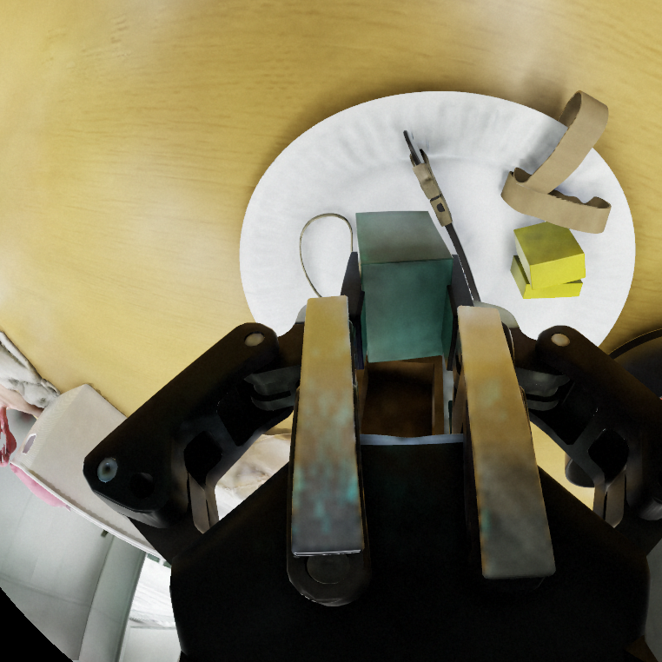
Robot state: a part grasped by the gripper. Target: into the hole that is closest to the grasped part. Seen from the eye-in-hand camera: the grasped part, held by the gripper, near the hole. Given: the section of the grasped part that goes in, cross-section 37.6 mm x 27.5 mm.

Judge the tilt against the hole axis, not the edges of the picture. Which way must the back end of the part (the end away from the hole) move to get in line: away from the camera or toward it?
Toward it
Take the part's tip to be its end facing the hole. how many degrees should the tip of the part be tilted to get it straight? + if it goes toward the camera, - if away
-4.2°
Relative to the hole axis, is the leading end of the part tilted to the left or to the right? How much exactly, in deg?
left, 0.4 deg
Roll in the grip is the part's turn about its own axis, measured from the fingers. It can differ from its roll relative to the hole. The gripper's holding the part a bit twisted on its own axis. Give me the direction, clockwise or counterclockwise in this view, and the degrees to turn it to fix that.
Clockwise, 7.9°
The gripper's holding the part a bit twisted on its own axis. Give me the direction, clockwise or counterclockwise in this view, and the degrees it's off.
Counterclockwise, 7.9°
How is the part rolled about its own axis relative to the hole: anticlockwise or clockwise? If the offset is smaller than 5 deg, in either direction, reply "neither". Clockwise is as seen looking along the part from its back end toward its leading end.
anticlockwise
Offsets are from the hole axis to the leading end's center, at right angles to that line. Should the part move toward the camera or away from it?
toward
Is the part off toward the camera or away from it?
away
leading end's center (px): [398, 327]
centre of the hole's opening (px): [396, 399]
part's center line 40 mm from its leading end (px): [399, 232]
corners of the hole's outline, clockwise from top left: [365, 359], [434, 362], [434, 445], [352, 440]
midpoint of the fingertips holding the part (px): [404, 276]
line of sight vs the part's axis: 49.7 deg
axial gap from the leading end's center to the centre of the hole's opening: 16.5 mm
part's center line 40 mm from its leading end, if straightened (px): [398, 236]
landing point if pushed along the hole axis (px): [398, 355]
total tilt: 4.2 deg
